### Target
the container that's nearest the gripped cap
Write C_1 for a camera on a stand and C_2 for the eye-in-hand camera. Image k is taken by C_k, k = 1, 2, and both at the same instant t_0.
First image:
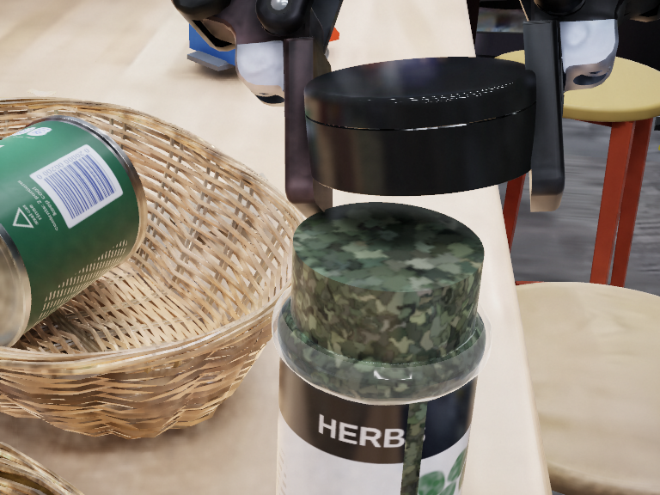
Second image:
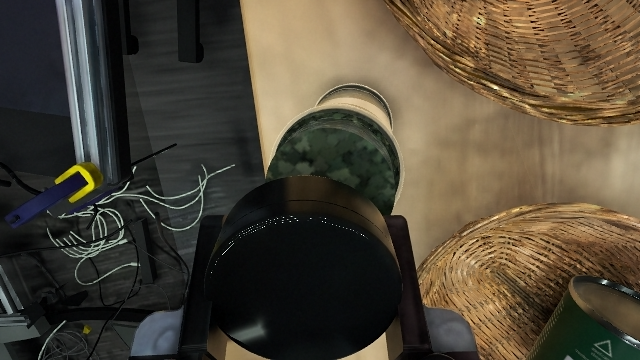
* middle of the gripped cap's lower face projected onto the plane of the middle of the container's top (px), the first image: [417, 219]
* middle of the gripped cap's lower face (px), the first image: [423, 164]
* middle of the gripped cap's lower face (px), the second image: [305, 250]
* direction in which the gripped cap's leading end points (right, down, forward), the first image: [0.08, 0.94, 0.33]
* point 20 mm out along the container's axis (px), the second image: [319, 219]

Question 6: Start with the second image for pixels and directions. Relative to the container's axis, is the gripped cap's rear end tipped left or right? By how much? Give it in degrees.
11 degrees right

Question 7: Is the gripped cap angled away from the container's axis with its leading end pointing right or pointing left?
left
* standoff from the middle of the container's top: 13.5 mm
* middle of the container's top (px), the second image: [328, 192]
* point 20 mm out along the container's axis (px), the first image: [395, 157]
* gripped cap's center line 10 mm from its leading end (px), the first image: [420, 119]
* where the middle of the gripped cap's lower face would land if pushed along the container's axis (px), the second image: [312, 230]
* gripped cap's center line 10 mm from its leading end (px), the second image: [304, 273]

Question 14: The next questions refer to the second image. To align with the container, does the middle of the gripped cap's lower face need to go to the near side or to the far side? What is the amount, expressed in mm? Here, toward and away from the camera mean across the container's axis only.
14.4 mm to the near side

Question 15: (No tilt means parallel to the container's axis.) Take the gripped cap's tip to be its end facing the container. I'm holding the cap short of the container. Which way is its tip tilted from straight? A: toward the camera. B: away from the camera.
A

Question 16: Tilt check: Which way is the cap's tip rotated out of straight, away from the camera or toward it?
The tip is rotated 5° toward the camera.
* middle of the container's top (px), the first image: [388, 243]

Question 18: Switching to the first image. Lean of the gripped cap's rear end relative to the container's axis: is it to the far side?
yes

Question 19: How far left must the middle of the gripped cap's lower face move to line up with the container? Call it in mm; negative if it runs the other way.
6.0

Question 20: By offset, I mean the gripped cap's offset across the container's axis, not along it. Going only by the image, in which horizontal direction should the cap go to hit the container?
Leftward
